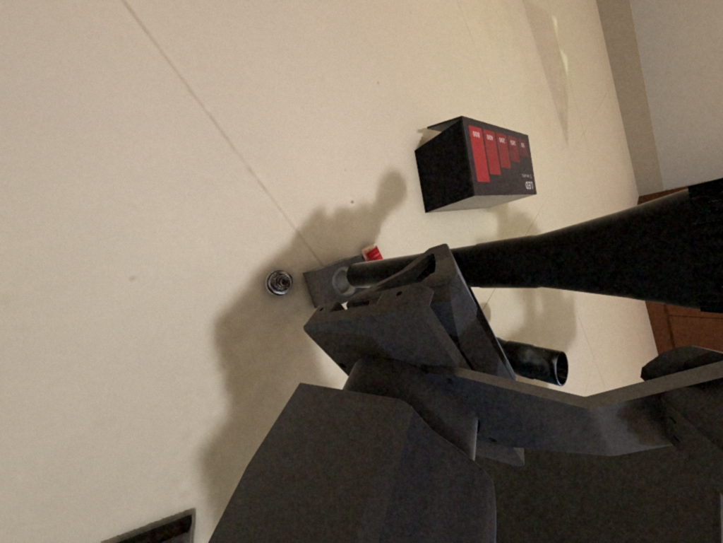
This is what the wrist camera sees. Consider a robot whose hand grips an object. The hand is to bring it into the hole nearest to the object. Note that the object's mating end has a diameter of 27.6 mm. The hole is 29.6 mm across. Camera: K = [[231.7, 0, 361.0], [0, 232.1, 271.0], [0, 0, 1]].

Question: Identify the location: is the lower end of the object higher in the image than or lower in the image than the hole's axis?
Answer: higher
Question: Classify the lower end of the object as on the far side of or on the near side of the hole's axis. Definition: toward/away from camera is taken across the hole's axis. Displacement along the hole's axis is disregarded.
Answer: far side
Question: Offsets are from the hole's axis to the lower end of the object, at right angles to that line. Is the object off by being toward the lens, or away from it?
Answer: Away from the lens, 12.5 mm.
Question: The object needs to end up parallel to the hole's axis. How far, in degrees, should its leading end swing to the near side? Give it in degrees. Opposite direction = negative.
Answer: -2.7
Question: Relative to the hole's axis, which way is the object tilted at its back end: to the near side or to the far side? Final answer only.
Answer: far side
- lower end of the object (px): (356, 275)
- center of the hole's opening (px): (345, 281)
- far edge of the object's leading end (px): (366, 274)
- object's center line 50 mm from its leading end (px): (385, 273)
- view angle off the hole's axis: 28.7 degrees
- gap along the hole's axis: 0.38 cm
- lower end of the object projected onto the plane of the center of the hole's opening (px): (354, 275)
